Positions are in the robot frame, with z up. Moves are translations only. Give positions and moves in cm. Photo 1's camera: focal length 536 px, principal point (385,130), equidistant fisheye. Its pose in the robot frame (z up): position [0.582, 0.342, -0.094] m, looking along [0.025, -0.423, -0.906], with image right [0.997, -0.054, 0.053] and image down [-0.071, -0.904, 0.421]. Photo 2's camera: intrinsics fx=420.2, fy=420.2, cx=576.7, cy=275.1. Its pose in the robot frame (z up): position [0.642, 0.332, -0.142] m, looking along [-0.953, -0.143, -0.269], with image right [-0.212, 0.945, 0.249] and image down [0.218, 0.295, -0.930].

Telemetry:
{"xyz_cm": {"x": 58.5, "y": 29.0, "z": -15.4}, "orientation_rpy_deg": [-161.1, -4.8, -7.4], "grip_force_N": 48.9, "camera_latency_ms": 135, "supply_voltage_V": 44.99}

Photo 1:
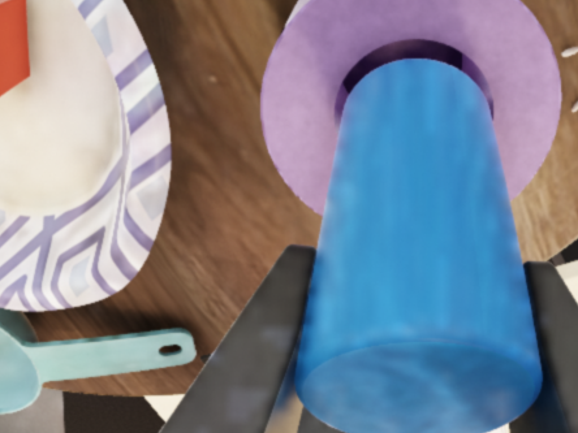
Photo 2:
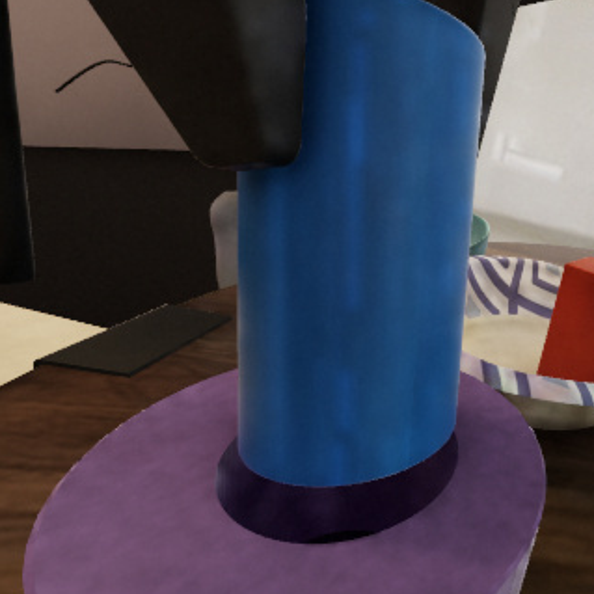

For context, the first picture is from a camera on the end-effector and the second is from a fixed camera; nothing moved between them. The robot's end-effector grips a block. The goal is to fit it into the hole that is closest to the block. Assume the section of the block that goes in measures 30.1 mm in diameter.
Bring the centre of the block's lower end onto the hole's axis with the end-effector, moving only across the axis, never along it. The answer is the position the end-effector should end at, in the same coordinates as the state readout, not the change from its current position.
{"x": 58.5, "y": 28.9, "z": -15.4}

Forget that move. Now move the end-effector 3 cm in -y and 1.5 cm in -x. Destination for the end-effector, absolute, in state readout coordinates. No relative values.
{"x": 57.0, "y": 26.0, "z": -15.4}
